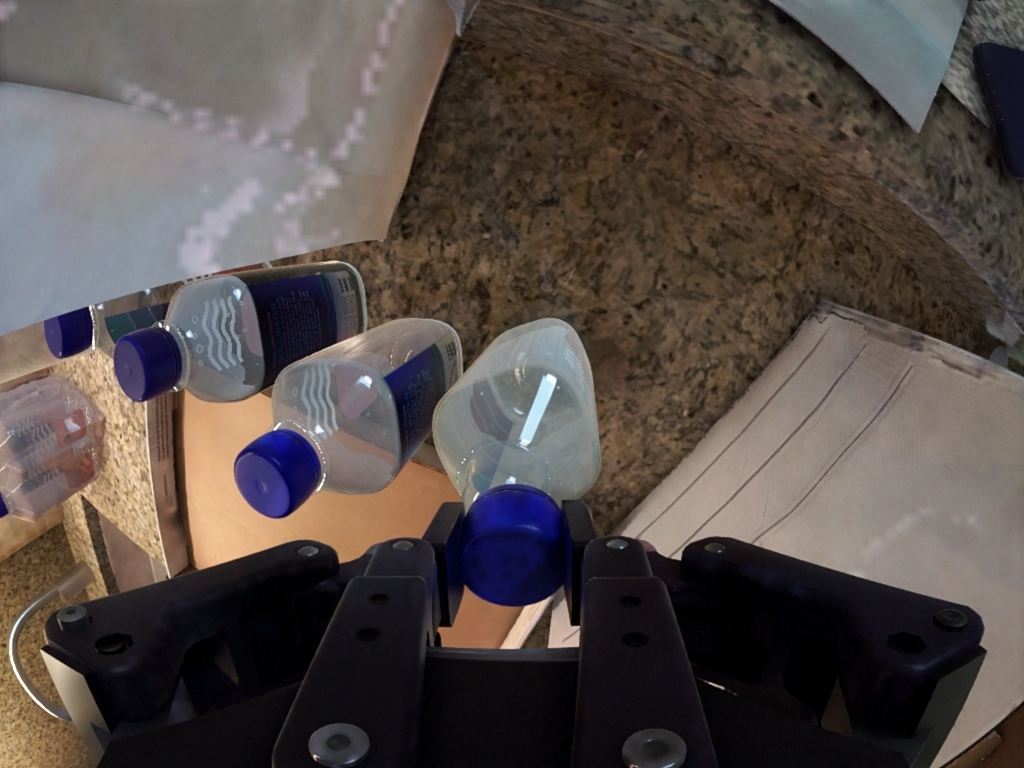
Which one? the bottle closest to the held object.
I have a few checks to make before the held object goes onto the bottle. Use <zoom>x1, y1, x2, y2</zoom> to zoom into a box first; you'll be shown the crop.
<zoom>430, 450, 620, 640</zoom>
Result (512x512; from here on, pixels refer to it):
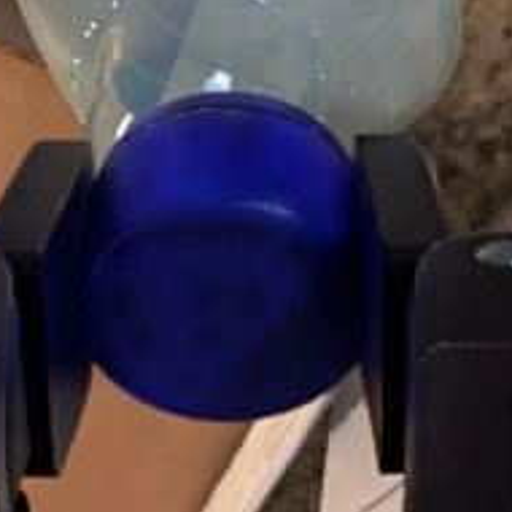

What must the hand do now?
Tilt the held object's rear end 7° left, pivoting on its leading end. Shift the held object 7 mm left and 2 mm to the far side. Then guide it straight on.
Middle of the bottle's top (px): (172, 173)
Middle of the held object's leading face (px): (227, 198)
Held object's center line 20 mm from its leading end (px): (225, 316)
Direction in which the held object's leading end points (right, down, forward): [0.02, -0.30, 0.95]
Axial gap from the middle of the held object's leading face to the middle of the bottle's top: 5 mm
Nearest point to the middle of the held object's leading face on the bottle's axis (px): (164, 198)
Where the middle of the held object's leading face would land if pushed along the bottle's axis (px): (234, 172)
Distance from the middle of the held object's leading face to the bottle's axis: 7 mm
